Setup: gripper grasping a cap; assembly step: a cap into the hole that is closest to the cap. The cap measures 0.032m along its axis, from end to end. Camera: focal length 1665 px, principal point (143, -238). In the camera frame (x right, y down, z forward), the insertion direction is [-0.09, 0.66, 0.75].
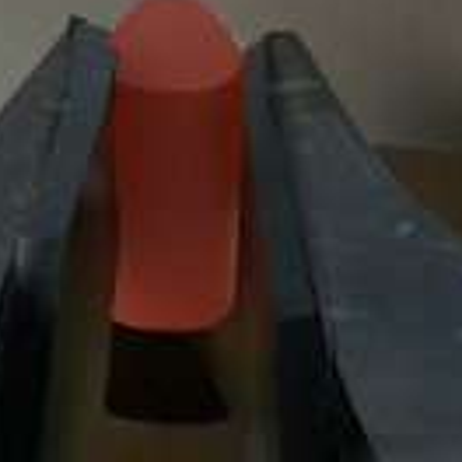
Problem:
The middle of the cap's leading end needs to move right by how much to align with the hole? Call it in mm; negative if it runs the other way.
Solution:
1

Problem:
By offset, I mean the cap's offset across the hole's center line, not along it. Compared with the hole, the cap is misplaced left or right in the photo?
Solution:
Left

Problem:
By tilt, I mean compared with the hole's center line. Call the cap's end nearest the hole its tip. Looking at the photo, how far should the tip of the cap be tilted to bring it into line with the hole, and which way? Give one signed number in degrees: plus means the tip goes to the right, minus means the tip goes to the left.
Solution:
-7°

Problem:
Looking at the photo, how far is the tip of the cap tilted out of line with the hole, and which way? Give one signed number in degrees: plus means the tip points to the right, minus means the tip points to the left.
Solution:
7°

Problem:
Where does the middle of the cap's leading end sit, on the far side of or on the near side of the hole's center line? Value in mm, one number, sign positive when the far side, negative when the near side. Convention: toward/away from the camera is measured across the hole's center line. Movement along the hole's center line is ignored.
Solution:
3

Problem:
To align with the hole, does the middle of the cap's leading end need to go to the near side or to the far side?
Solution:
Near side

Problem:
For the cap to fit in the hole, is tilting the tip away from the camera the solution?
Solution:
Yes

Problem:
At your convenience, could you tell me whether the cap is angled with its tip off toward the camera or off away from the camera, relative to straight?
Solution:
Toward
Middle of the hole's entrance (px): (166, 339)
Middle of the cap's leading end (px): (166, 279)
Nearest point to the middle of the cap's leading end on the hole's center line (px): (173, 313)
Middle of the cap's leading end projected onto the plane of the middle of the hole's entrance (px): (159, 306)
